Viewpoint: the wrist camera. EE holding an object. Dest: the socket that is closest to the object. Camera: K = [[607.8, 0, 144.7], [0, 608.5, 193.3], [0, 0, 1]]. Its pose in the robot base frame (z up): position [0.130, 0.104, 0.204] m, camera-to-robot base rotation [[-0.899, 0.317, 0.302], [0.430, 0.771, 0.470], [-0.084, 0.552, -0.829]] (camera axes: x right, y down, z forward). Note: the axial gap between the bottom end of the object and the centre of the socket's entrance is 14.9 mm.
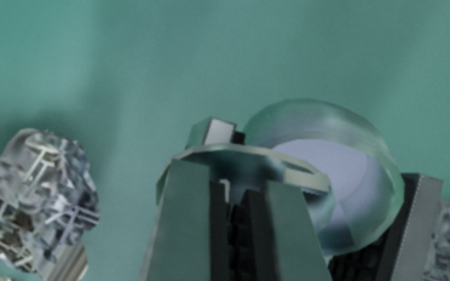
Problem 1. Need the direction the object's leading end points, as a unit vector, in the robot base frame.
[-0.19, -0.24, -0.95]
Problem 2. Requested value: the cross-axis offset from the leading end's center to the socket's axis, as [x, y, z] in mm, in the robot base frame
[-8.2, 14.2, 0.0]
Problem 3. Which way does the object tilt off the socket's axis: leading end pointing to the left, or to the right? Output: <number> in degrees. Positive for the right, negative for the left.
8
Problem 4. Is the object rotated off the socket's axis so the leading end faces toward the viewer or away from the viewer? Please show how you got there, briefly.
Leading end at (243, 197)
10 mm back along its center line: (240, 258)
If it were straight, that would be at (247, 242)
The difference has a component of 17.1 px away from the viewer
At about 6.36 px/mm, that's 17.1 / 6.36 = 2.7 mm
Its rear end leans asin(2.7 / 10) = 16° that way, so its leading end points toward the viewer
=> Toward
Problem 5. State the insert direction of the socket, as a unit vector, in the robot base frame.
[0.00, 0.00, -1.00]
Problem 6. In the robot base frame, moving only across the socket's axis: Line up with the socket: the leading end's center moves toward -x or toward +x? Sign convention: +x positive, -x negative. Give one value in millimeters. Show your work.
Move to the right ≈ 10.5 mm, along [-0.99, 0.17, 0.00]
Move away from the viewer ≈ 12.6 mm, along [0.17, 0.99, 0.00]
x: 10.5 × -0.99 + 12.6 × 0.17 = -8.3 mm
=> -8.3
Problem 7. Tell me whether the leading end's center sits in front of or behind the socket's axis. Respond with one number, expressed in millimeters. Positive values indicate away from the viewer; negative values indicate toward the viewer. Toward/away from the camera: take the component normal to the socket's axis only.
-12.6
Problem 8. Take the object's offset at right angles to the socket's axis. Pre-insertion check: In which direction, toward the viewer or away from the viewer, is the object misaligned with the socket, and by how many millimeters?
Toward the viewer, 12.6 mm
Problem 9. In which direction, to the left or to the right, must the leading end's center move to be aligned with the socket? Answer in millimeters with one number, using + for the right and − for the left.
10.5
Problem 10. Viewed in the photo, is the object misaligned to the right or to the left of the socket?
Left
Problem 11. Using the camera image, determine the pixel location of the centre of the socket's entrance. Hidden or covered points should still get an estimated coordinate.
(317, 197)
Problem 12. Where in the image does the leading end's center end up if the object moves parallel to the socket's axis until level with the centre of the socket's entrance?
(238, 143)
